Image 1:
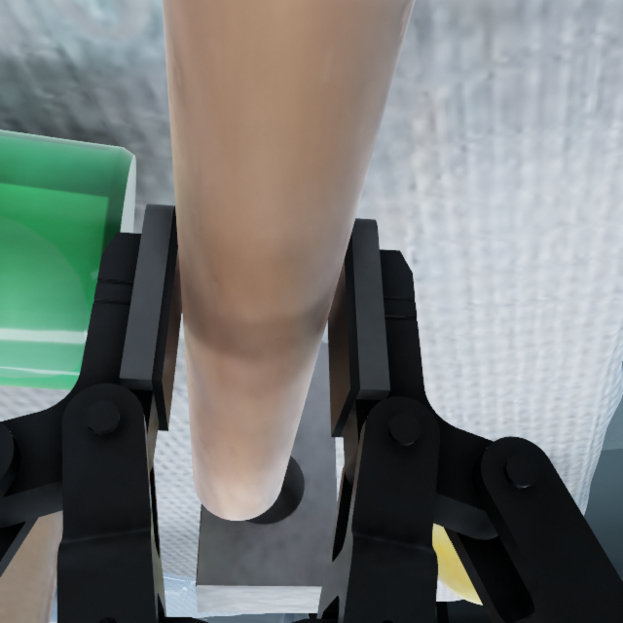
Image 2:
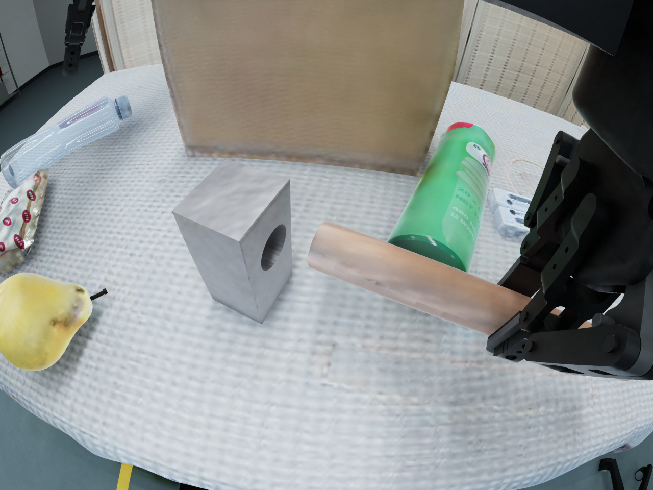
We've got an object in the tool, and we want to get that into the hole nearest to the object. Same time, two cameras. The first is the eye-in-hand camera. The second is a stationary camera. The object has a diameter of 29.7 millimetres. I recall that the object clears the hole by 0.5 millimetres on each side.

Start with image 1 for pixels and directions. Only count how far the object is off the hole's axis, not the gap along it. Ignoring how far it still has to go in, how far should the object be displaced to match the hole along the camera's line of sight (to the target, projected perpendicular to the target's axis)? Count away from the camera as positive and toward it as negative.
+7.7 mm

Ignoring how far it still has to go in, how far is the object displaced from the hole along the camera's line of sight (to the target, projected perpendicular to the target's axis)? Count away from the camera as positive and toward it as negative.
-7.7 mm

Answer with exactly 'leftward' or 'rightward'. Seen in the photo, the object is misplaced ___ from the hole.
leftward
